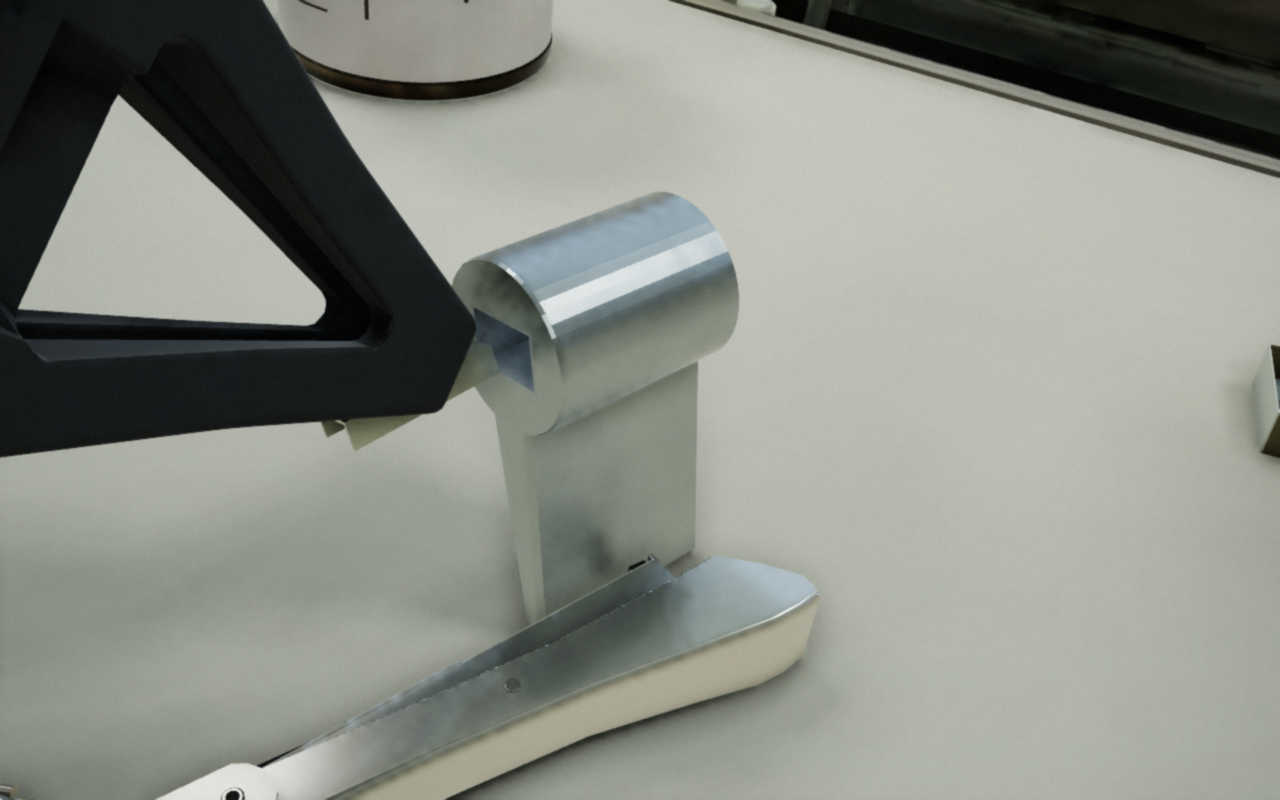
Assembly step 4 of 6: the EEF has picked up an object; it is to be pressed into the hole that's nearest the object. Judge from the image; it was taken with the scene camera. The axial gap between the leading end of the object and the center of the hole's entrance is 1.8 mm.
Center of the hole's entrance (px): (503, 348)
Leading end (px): (478, 354)
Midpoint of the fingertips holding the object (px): (437, 360)
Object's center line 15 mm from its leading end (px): (395, 398)
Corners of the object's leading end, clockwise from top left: (458, 335), (491, 345), (499, 372), (467, 362)
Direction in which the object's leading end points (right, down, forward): [0.73, -0.44, 0.52]
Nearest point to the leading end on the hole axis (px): (493, 353)
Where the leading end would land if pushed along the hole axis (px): (488, 350)
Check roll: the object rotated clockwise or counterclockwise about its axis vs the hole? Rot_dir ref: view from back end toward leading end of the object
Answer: Counterclockwise
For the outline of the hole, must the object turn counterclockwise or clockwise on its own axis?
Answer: Clockwise
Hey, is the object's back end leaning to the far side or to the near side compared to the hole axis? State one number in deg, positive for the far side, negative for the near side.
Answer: 2
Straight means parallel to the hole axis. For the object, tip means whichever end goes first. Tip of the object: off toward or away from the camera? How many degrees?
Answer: Toward, 2°
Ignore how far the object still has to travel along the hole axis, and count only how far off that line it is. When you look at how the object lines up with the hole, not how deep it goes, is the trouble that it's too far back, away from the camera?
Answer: Yes
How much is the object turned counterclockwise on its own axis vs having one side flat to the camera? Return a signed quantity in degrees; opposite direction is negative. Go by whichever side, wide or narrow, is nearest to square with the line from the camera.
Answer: -23
